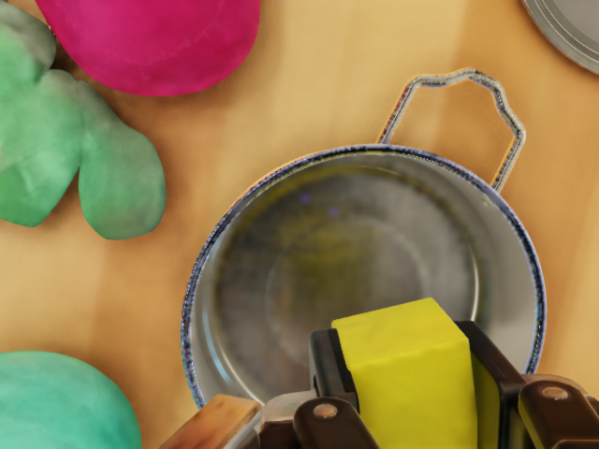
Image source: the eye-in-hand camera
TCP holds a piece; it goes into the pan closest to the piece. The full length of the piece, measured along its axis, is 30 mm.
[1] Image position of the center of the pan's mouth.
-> (369, 331)
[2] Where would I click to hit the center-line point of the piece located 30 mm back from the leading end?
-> (425, 411)
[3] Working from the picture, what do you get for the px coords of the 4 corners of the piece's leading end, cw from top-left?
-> (329, 317), (432, 296), (446, 398), (347, 420)
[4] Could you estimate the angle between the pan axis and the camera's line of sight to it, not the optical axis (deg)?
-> 24°
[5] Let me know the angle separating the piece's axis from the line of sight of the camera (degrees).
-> 27°
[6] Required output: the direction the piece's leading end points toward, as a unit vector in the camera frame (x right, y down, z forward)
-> [-0.13, -0.18, 0.98]
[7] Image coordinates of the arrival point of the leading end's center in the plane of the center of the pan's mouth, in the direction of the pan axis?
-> (385, 353)
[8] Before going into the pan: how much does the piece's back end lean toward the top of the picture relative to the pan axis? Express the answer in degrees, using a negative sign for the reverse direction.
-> 1
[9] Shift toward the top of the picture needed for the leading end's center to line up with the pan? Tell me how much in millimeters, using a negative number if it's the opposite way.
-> 6.2
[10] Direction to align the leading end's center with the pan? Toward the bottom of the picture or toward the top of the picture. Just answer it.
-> up
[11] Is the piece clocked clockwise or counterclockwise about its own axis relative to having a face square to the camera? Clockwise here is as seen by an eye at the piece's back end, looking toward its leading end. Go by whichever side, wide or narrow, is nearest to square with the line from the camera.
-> clockwise
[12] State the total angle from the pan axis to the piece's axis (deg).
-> 1°
